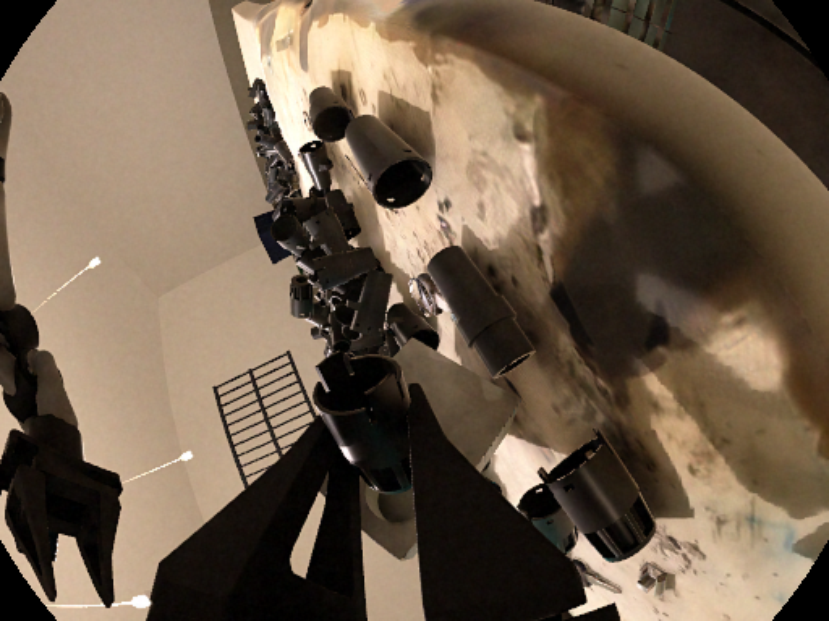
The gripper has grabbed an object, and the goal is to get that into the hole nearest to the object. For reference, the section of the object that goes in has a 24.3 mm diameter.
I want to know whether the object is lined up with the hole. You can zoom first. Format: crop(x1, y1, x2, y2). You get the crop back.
crop(270, 310, 510, 550)
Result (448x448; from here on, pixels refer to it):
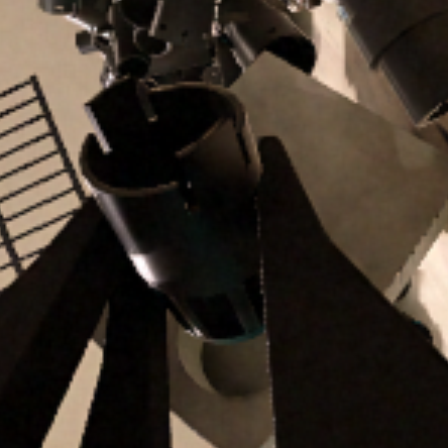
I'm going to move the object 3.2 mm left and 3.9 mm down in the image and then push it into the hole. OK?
No. Tilt the object's tail end 8° right and 21° down in the image, pivoting on its leading end. Then make that move, and slide it straight in.
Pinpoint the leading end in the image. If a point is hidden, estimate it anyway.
(233, 295)
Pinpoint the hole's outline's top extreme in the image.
(237, 285)
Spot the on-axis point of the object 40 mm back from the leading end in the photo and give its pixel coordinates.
(155, 124)
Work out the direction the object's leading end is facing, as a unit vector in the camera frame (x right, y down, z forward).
[0.23, 0.87, 0.43]
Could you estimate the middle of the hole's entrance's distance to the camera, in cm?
13.6 cm
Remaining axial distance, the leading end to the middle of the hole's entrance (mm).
Can't tell exactly from nearly end-on: about 14 to 29 mm. A look from the side would settle it.
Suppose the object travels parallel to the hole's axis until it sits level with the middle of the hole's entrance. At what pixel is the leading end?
(250, 323)
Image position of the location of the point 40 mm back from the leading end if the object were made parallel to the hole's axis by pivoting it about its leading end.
(183, 214)
